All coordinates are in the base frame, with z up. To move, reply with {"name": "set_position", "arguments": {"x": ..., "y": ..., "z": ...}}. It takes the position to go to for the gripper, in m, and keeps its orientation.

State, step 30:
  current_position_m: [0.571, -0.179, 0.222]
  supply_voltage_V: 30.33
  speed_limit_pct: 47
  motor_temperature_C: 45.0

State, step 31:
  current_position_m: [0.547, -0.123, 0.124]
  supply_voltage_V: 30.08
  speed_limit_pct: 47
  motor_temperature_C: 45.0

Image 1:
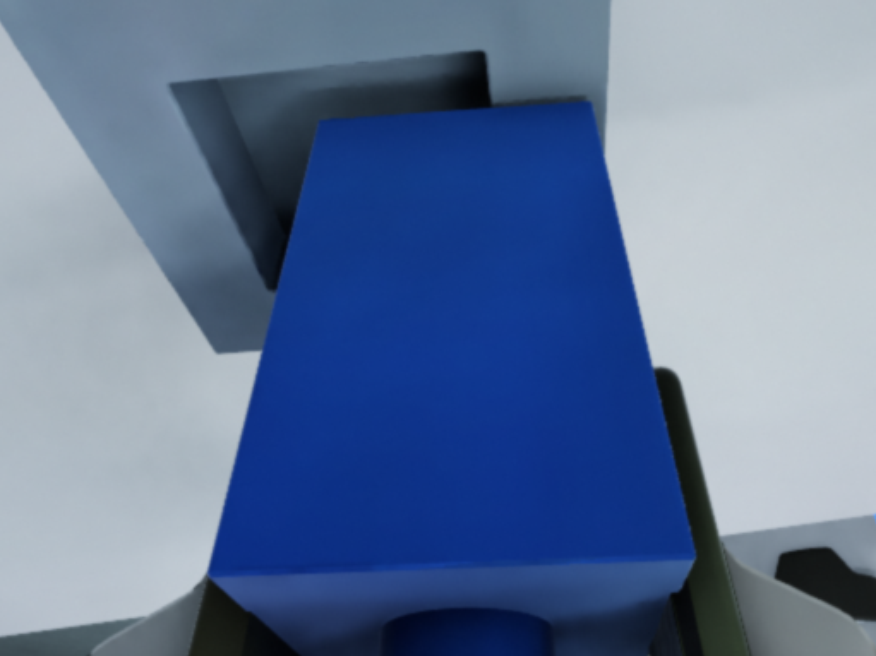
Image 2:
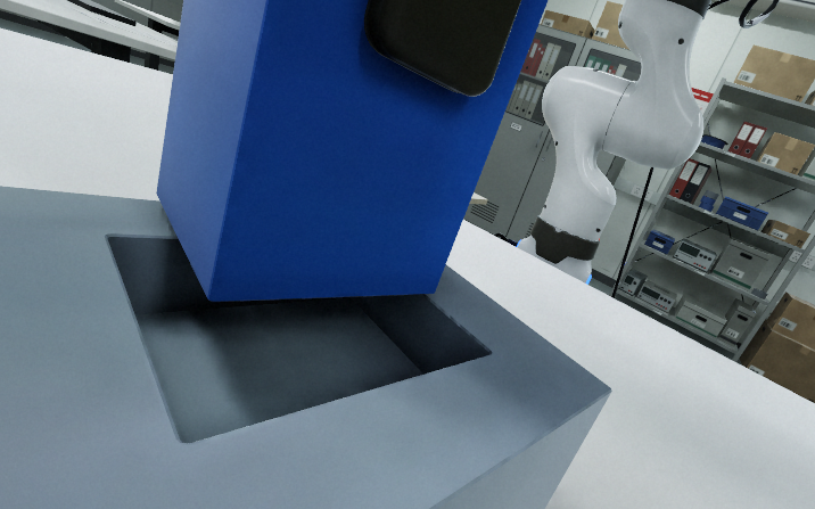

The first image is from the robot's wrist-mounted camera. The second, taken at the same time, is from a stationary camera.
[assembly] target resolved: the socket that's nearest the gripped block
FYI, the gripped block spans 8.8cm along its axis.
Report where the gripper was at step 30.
[0.571, -0.179, 0.222]

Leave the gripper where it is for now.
{"name": "set_position", "arguments": {"x": 0.547, "y": -0.123, "z": 0.124}}
